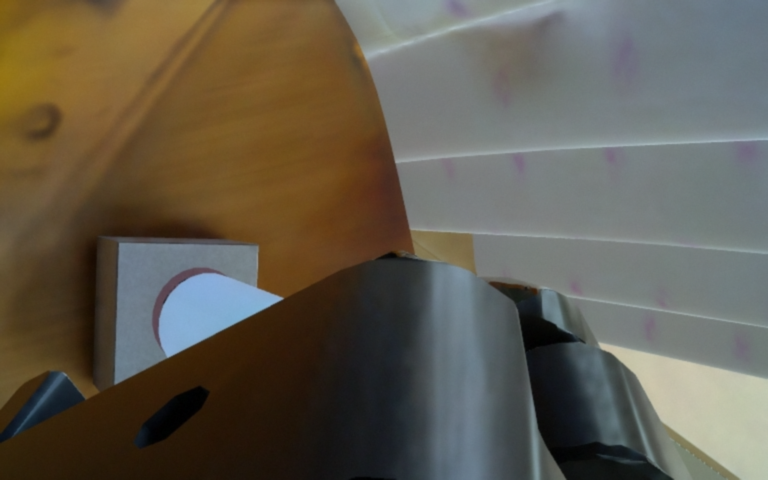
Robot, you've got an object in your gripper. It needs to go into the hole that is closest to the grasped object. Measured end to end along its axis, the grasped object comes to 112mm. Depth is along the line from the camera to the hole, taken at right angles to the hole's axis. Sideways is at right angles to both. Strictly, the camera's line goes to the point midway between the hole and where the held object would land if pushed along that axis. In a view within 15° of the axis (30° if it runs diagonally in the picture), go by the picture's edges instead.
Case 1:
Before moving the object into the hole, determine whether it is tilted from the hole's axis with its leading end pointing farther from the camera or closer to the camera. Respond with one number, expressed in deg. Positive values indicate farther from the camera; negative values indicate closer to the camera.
-1
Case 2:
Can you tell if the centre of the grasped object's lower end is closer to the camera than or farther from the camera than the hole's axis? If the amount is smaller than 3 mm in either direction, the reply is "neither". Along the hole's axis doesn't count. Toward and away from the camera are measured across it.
Closer
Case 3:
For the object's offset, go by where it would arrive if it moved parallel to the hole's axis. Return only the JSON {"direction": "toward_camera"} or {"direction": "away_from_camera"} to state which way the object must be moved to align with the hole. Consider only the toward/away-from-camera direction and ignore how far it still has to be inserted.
{"direction": "away_from_camera"}
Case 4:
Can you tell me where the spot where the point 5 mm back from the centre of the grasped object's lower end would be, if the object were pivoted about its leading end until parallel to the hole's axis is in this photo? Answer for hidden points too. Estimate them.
(212,326)
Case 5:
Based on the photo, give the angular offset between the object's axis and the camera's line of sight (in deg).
19
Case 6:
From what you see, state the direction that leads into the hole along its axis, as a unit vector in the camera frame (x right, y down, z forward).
[-0.47, -0.05, 0.88]
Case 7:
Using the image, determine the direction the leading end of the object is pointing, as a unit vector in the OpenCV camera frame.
[-0.47, -0.08, 0.88]
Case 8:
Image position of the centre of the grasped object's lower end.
(206,323)
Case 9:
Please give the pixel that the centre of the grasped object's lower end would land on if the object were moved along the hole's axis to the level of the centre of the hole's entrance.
(148,296)
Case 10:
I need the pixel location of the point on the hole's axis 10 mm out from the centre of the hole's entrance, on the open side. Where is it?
(208,321)
